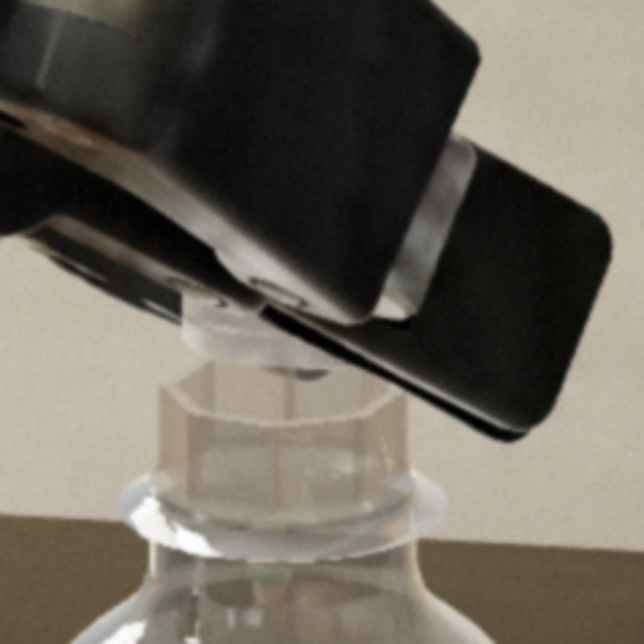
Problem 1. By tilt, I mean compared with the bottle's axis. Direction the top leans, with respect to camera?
Away from the camera.

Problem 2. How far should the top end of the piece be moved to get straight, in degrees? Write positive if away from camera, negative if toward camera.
-6.7°

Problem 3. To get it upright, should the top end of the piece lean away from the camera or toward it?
toward

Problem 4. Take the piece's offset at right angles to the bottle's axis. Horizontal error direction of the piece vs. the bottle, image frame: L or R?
R

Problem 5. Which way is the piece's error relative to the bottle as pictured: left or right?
Right

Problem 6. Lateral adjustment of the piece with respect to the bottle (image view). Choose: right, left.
Left
